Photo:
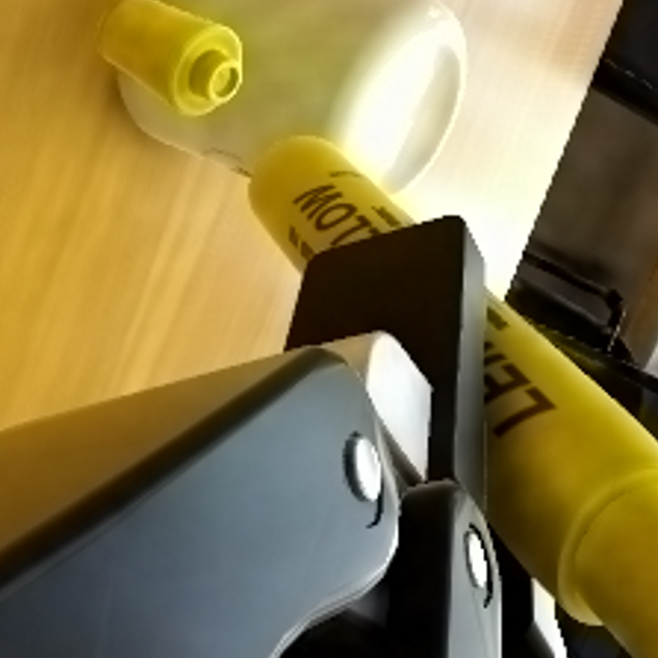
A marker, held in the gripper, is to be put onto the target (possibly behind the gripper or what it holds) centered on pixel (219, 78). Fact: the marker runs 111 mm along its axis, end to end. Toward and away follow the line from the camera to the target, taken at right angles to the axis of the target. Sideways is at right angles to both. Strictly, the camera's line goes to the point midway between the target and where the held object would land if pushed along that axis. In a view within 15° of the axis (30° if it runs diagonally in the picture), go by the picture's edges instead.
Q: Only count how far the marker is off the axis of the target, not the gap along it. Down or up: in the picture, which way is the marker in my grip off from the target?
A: down
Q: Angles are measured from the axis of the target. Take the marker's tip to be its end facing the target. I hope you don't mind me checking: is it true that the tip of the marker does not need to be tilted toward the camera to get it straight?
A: No
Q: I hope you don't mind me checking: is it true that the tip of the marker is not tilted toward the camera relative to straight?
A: Yes
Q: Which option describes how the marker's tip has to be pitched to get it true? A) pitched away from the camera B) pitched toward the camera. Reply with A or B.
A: B
